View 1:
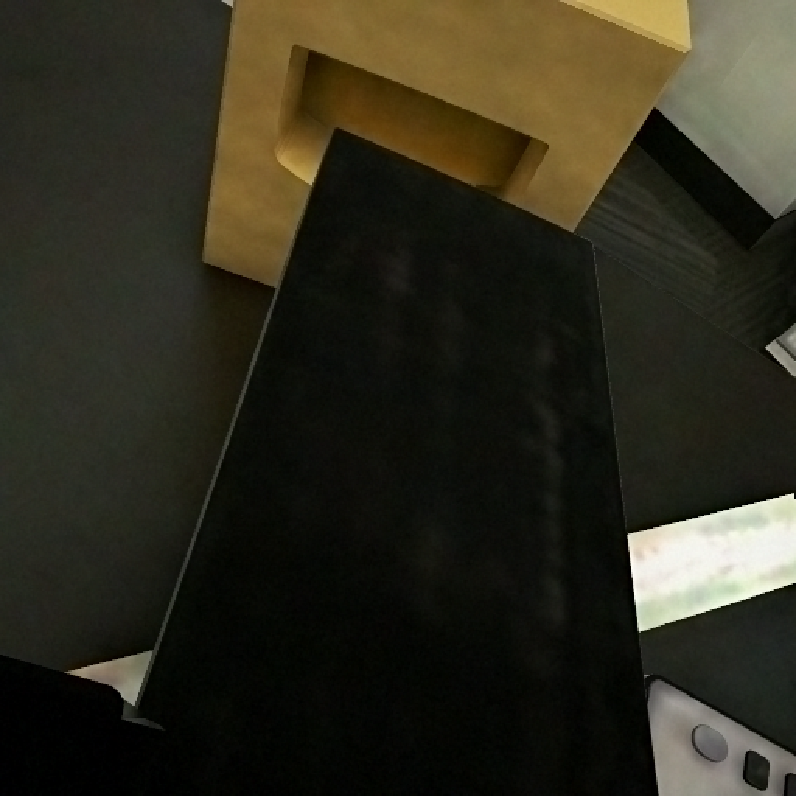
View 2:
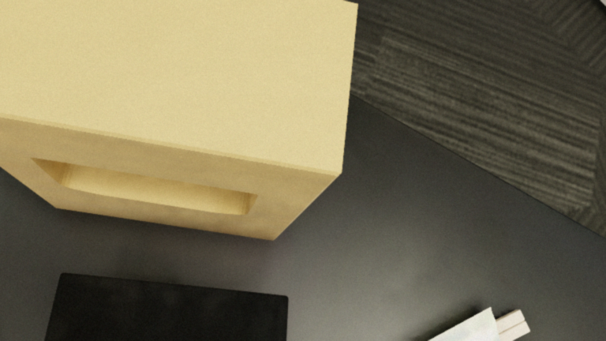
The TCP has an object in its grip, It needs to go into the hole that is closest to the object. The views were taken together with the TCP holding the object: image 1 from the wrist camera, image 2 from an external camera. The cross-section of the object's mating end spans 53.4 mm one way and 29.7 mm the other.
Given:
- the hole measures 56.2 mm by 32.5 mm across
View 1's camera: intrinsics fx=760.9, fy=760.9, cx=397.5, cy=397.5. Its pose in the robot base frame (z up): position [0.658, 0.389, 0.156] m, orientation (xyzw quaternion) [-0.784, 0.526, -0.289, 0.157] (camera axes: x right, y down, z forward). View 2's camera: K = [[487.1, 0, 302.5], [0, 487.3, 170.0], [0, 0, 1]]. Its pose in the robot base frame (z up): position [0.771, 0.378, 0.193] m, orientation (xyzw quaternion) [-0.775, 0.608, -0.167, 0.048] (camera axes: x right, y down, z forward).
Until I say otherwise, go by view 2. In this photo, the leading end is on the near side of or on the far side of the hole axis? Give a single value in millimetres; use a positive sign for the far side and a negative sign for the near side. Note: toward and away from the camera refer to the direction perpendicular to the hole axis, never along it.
-4.1
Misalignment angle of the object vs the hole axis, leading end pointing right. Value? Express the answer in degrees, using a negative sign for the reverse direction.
-2.4
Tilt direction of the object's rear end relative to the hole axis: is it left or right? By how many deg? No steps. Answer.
right, 2.4 degrees
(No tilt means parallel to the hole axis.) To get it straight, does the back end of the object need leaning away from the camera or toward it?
Away from the camera
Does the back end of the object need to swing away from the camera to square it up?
Yes
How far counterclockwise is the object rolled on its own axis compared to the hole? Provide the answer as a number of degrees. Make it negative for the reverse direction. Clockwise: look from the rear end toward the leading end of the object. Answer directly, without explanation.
-5.0
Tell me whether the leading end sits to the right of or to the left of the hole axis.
right
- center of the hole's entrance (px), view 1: [401, 156]
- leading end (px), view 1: [437, 242]
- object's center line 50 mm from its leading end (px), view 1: [412, 431]
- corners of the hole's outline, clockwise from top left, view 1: [293, 40], [551, 143], [491, 253], [268, 169]
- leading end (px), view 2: [177, 292]
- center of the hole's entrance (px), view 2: [153, 191]
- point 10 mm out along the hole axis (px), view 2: [145, 226]
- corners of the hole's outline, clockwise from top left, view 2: [28, 156], [258, 194], [247, 217], [63, 189]
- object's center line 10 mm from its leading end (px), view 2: [171, 331]
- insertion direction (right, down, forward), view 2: [0.12, -0.95, 0.30]
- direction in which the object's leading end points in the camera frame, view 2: [0.04, -0.92, 0.40]
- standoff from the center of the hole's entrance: 26.3 mm
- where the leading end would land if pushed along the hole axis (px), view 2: [195, 195]
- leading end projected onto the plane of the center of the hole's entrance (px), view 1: [456, 165]
